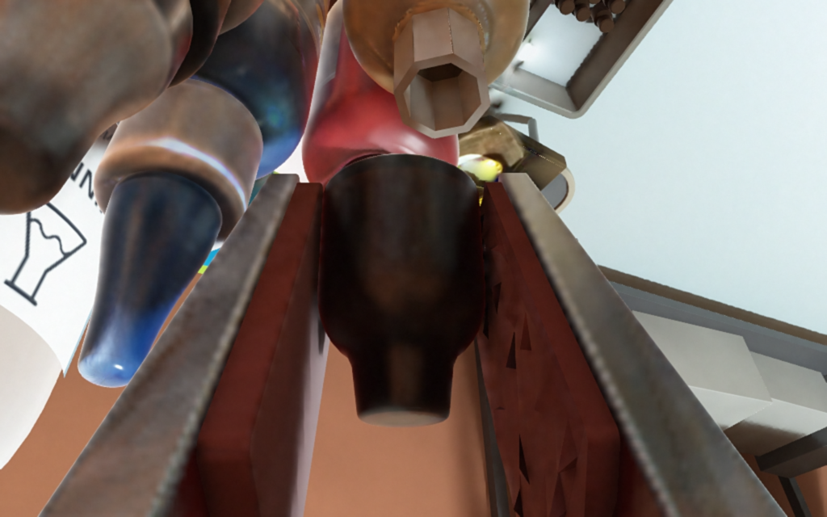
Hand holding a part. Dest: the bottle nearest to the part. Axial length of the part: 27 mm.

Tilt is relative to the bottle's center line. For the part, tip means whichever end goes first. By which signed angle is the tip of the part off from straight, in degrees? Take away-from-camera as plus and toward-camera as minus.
-14°
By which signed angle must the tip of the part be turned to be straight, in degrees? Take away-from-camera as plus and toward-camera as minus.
+14°
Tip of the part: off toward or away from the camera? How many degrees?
Toward, 14°
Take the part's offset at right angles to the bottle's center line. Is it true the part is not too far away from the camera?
Yes
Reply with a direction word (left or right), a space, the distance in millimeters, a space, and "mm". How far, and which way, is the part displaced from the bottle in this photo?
left 6.3 mm
